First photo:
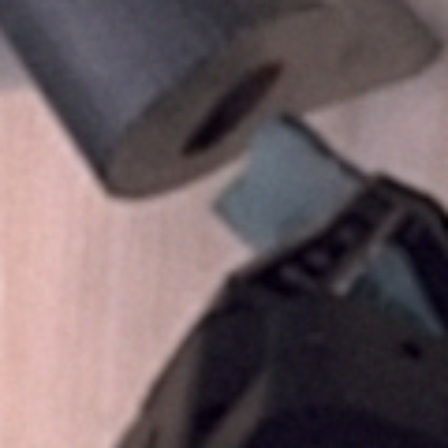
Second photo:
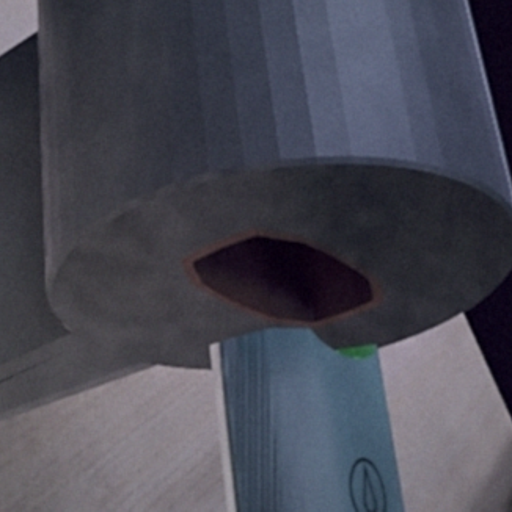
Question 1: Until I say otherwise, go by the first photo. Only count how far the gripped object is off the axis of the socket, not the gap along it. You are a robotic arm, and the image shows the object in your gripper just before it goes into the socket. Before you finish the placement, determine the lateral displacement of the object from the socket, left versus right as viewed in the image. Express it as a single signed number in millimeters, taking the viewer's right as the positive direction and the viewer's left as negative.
-3.0 mm
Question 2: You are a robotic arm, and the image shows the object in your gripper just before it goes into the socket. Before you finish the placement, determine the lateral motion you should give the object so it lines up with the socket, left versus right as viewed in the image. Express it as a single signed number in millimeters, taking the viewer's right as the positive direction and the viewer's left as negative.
+3.0 mm
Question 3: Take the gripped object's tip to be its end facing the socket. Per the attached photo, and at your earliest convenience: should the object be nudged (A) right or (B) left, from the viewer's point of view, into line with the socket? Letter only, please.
A
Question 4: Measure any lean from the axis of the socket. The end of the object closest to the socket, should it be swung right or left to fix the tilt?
It should be swung right.
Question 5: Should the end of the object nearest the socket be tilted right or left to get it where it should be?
right
